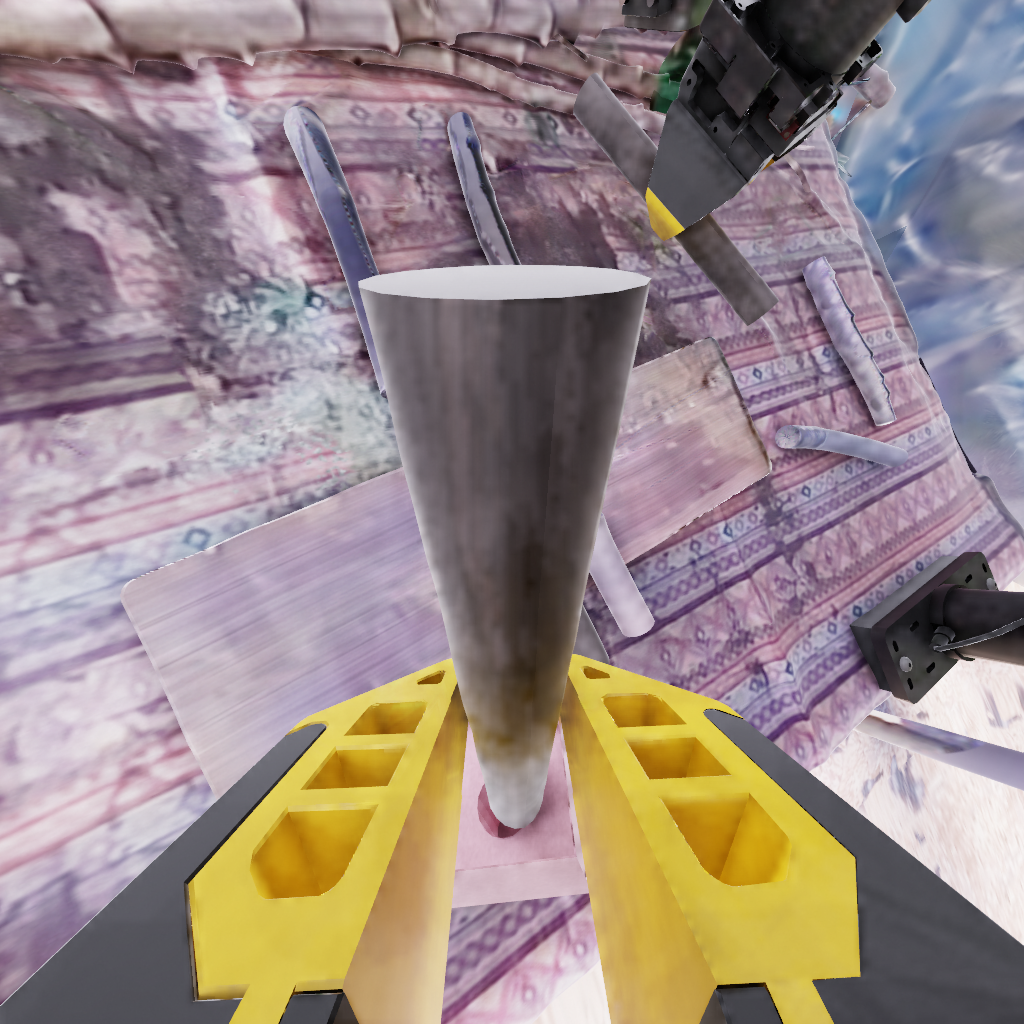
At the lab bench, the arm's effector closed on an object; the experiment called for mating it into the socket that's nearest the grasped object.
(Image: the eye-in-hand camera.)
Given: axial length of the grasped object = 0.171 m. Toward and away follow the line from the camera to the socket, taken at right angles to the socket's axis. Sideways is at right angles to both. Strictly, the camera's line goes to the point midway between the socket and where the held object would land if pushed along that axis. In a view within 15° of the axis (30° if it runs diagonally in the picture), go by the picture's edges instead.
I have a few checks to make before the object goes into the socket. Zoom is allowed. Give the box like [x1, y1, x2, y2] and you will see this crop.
[420, 650, 680, 910]
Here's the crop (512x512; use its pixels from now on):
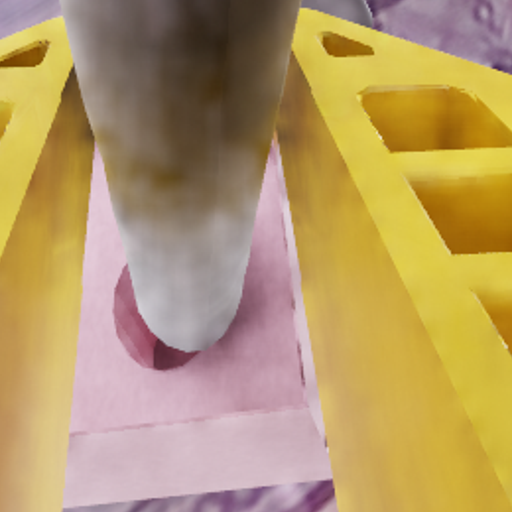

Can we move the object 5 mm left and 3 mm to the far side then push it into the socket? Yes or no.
No. Swing the object's tail end 5 degrees left and 19 degrees to the far side, pivoting on its leading end. Then make that move, and push it straight in.

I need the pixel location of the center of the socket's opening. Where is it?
(166, 296)

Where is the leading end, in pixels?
(188, 279)

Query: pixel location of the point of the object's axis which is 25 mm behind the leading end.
(187, 246)

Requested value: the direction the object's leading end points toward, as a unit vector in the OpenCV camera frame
[0.01, 0.77, 0.64]

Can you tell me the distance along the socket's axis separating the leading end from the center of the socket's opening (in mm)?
6

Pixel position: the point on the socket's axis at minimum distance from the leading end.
(159, 283)
